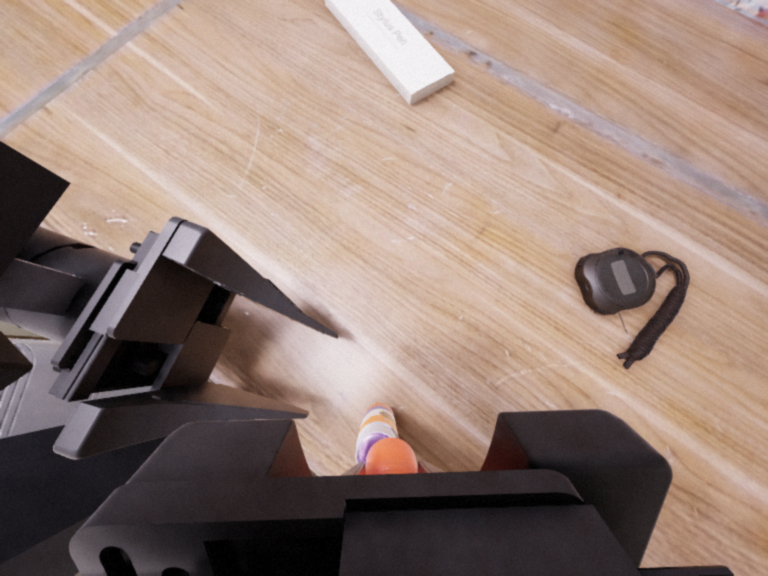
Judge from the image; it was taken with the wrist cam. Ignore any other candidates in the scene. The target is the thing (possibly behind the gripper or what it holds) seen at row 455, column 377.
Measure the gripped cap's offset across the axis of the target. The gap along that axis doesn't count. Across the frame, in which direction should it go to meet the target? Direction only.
left

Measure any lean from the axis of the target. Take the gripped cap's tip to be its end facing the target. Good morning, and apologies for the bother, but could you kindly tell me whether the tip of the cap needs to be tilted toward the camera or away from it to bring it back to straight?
Away

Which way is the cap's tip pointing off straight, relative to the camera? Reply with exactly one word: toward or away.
toward

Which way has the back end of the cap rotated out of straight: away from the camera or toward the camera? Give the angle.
Away from the camera, 13°

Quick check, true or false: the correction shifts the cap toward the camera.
True

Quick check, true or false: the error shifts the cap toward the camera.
False

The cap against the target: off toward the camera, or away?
away
